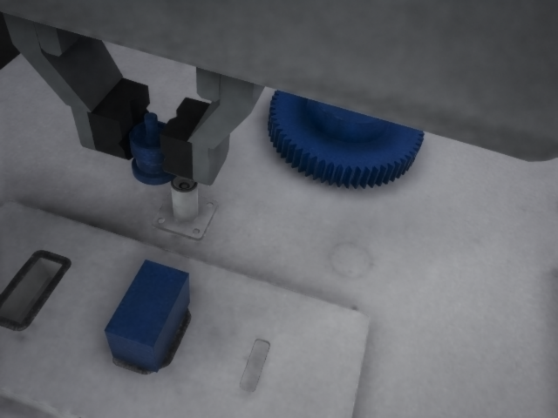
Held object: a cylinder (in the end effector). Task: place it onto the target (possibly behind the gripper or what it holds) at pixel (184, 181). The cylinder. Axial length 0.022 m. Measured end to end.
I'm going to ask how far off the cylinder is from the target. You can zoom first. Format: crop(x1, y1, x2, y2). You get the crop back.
crop(110, 90, 230, 210)
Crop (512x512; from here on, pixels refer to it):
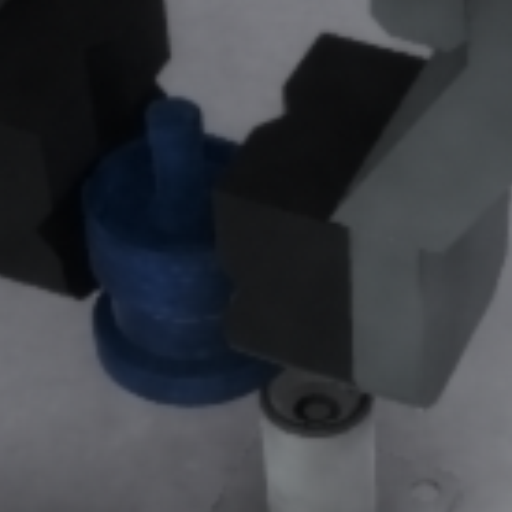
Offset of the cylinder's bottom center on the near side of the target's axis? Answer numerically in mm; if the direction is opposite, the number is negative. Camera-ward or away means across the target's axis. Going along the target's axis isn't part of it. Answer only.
-5.6
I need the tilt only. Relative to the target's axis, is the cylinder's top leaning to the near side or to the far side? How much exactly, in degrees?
0 deg
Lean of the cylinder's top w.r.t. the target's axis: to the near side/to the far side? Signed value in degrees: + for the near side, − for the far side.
0
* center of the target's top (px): (316, 389)
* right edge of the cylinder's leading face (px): (295, 335)
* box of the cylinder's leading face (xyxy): [96, 274, 294, 411]
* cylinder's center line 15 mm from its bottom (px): (180, 190)
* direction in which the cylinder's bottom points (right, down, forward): [-0.12, 0.63, 0.76]
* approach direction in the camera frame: [-0.12, 0.64, 0.76]
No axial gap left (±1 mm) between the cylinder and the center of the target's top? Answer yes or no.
yes
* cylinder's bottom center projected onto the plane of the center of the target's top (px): (196, 342)
